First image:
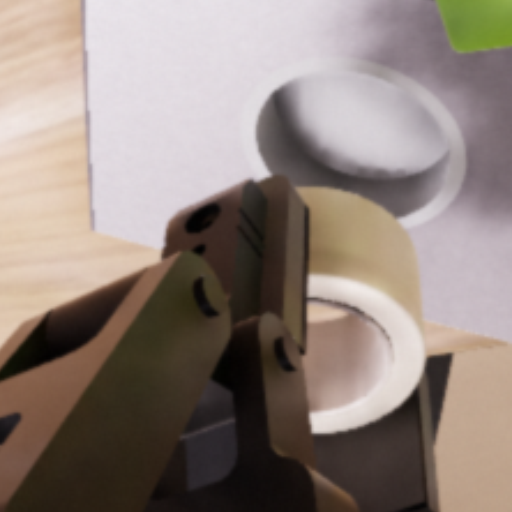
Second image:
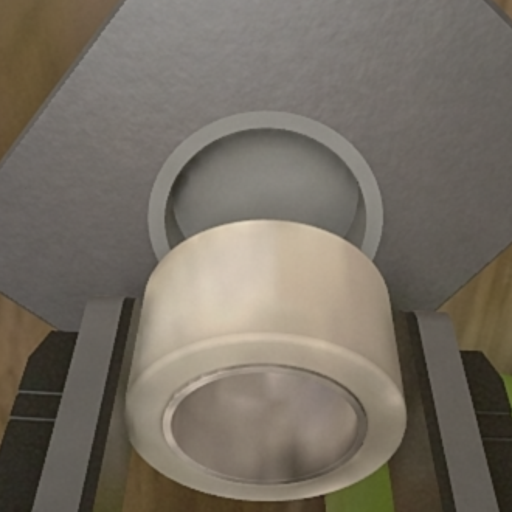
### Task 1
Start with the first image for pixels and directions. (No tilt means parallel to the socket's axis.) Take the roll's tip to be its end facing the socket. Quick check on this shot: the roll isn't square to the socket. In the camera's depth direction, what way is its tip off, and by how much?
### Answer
Away from the camera, 10°
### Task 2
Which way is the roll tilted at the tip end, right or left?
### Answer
Left
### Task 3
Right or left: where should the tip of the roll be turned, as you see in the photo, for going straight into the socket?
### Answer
right
